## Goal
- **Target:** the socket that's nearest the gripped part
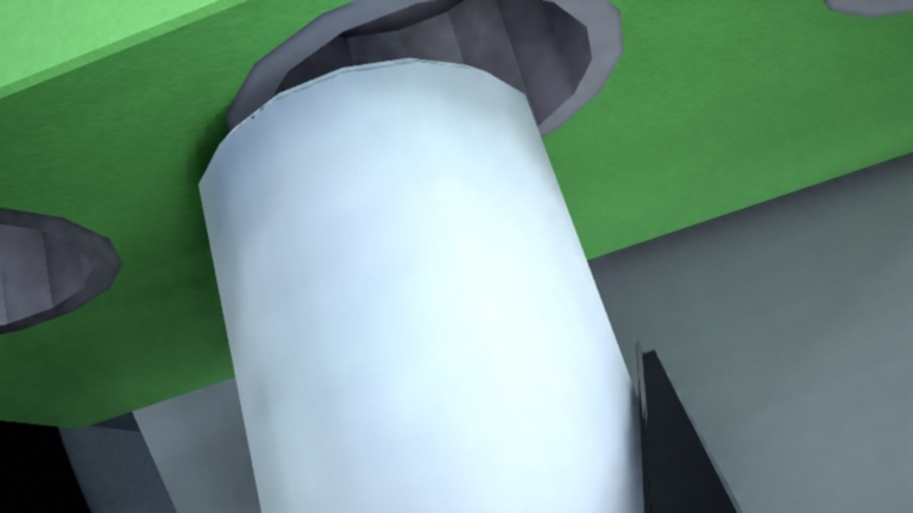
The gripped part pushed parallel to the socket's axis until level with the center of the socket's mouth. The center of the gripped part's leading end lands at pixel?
(358, 118)

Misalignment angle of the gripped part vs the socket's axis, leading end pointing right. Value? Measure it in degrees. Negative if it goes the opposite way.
-0.8

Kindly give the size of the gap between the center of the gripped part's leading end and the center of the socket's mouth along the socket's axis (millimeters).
4.2 mm

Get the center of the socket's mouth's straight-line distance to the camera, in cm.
9.7 cm

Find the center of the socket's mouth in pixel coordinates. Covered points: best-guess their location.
(430, 102)

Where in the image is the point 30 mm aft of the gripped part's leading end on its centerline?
(443, 421)

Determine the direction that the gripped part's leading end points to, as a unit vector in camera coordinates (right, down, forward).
[-0.27, -0.89, 0.37]

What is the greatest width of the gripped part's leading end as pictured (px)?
323 px

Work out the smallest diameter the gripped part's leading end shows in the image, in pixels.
163 px

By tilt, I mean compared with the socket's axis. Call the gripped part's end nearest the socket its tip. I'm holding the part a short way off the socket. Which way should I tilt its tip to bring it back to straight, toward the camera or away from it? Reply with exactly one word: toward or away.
toward

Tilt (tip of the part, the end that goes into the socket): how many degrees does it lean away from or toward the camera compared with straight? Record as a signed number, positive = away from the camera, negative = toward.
3.7°

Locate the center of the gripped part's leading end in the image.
(368, 152)

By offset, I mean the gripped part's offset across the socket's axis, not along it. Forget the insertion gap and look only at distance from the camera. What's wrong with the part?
Too close to the camera.
